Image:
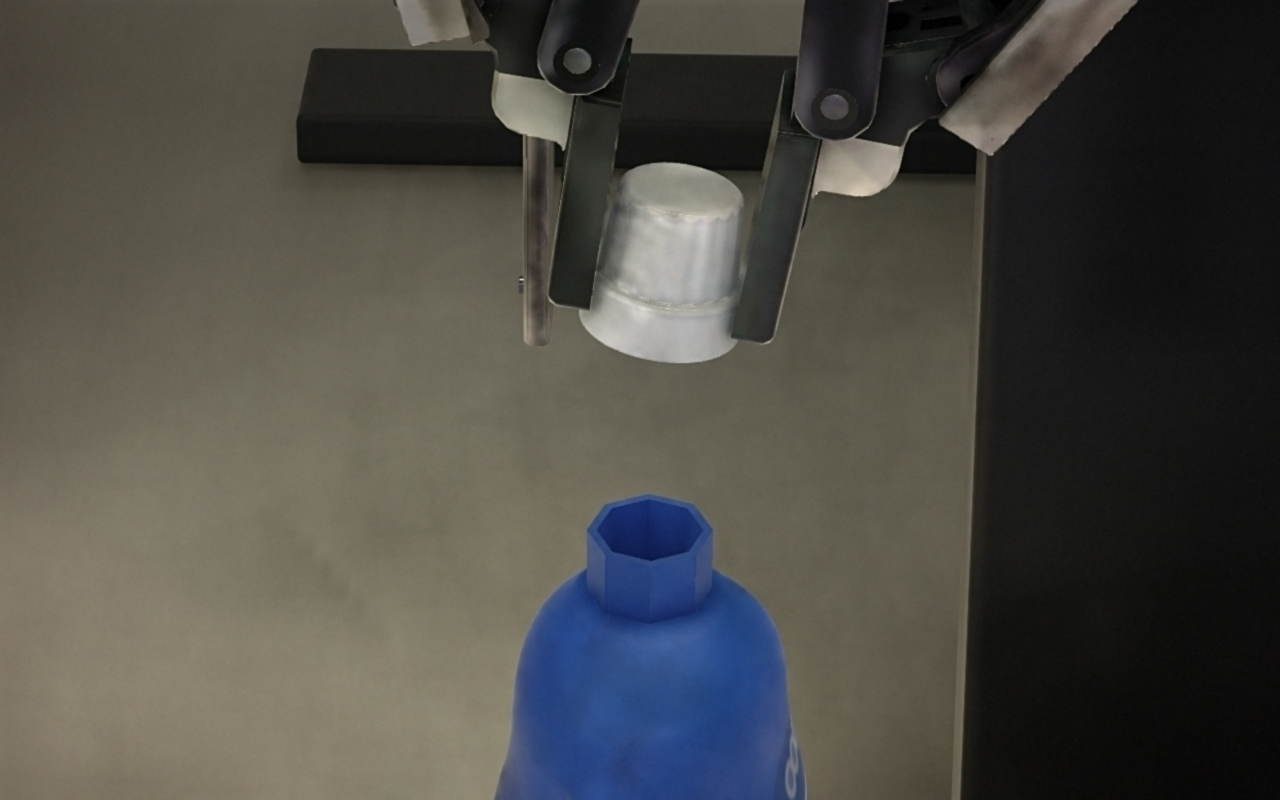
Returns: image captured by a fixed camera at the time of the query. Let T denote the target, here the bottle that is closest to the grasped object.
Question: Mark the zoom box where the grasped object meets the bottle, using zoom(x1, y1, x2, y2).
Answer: zoom(360, 100, 1010, 750)
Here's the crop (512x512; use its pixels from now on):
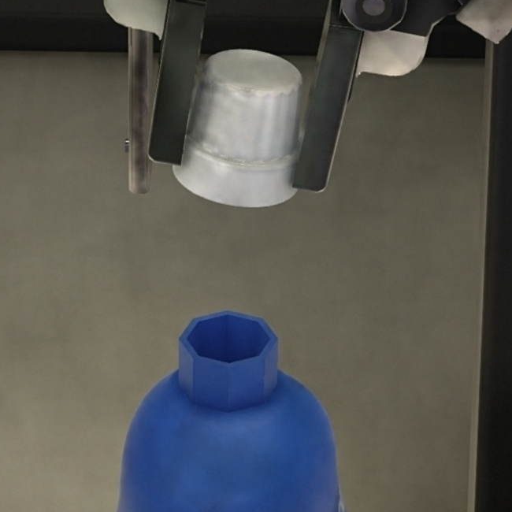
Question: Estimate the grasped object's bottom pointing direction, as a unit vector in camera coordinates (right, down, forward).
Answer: [-0.15, 0.87, 0.48]
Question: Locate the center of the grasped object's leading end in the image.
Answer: (235, 177)
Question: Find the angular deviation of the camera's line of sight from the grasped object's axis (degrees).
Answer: 63°
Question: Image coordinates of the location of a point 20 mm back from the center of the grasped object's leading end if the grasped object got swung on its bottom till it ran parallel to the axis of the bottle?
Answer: (235, 88)
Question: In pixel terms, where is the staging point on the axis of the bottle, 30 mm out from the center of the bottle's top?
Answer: (228, 210)
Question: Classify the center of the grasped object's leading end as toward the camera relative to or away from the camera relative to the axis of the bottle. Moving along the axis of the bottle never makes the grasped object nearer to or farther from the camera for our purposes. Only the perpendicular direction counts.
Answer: Away
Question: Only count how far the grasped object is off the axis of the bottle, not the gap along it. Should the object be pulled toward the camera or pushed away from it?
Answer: pulled
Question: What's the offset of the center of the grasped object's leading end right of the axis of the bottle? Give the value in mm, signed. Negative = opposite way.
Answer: 1.3
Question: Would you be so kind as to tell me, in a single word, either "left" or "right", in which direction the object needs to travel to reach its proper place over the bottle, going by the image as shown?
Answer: left
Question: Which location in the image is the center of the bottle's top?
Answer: (227, 337)
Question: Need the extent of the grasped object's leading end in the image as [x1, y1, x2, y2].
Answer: [172, 147, 297, 209]
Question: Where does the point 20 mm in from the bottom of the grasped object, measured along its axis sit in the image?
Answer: (251, 86)
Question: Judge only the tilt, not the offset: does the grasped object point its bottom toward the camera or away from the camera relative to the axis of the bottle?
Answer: Toward
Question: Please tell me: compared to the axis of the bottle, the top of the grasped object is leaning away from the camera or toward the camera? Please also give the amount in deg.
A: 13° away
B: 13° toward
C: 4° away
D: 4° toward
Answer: C
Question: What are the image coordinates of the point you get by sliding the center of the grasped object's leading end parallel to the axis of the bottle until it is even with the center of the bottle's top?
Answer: (234, 330)
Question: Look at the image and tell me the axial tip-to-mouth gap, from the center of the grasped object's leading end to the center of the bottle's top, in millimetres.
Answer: 35.9 mm
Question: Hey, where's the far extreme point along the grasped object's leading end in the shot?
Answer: (234, 148)
